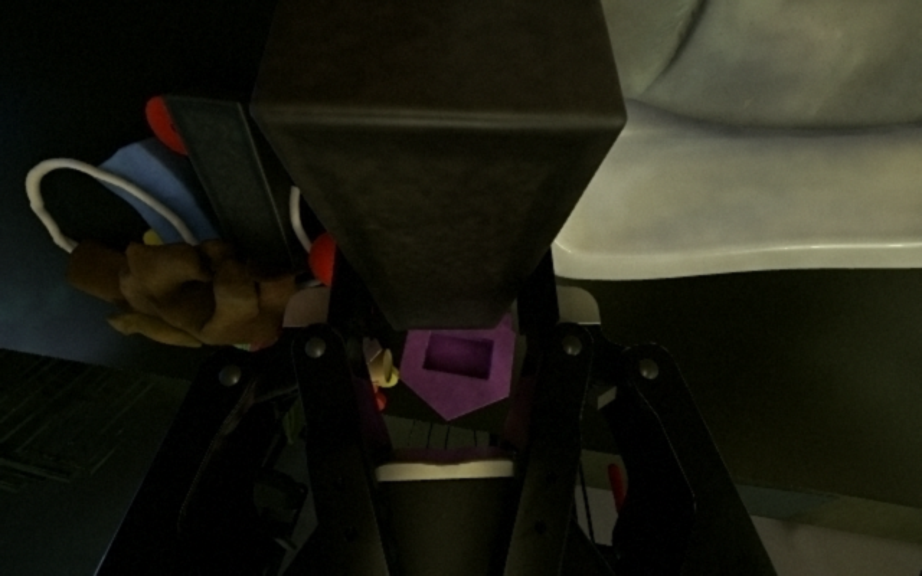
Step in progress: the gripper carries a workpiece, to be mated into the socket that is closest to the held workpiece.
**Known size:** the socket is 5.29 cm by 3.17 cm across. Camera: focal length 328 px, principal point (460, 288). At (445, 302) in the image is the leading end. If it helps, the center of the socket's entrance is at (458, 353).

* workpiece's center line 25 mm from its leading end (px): (445, 284)
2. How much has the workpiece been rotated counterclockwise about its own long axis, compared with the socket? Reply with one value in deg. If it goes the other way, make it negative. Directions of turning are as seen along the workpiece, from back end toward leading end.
10
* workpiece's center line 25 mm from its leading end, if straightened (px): (445, 283)
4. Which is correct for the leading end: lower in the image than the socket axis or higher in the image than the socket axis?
higher
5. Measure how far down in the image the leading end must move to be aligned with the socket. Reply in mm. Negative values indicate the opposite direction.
8.1
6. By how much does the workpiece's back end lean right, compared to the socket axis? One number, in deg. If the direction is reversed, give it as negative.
0
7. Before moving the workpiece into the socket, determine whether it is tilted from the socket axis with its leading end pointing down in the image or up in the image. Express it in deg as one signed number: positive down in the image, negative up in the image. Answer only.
-1
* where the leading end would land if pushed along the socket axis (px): (444, 343)
